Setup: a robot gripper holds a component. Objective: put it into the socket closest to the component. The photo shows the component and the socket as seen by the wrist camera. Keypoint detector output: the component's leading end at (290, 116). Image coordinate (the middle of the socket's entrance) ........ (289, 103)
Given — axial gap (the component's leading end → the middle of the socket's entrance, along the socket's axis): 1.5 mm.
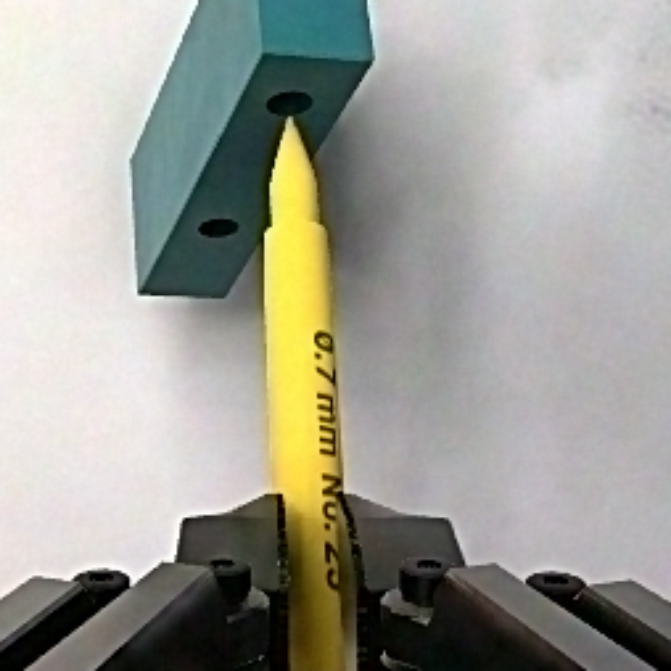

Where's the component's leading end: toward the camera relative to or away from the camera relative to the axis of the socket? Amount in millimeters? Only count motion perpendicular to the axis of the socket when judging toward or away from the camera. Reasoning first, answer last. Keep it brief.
Leading end at (290, 116), socket at (289, 103)
Gap along the axis ≈ 1.5 mm
Pushed straight in, it lands at (289, 108)
Its miss has a component of 5.0 px away from the camera
Scale that way ≈ 3.07 px/mm
Offset = 5.0 / 3.07 = 1.6 mm
Final answer: away, 1.6 mm
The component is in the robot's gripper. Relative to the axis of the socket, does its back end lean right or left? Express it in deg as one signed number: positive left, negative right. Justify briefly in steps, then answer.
Leading end at (290, 116)
50 mm back along its center line: (303, 399)
If it were straight, that would be at (320, 399)
The difference has a component of 16.8 px left
At about 6.61 px/mm, that's 16.8 / 6.61 = 2.5 mm
Its back end leans asin(2.5 / 50) = 3° that way, so its leading end points right
Final answer: +3
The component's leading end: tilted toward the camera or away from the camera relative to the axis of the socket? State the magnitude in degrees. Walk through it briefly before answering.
Leading end at (290, 116)
50 mm back along its center line: (303, 399)
If it were straight, that would be at (320, 399)
The difference has a component of 2.0 px toward the camera
At about 2.28 px/mm, that's 2.0 / 2.28 = 0.9 mm
Its back end leans asin(0.9 / 50) = 1° that way, so its leading end points away from the camera
Final answer: away, 1°
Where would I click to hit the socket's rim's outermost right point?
(312, 101)
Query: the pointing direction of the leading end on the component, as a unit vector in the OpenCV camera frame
[-0.01, -0.88, 0.47]
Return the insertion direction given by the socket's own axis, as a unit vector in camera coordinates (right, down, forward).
[-0.06, -0.89, 0.46]
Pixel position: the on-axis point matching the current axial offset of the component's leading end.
(290, 111)
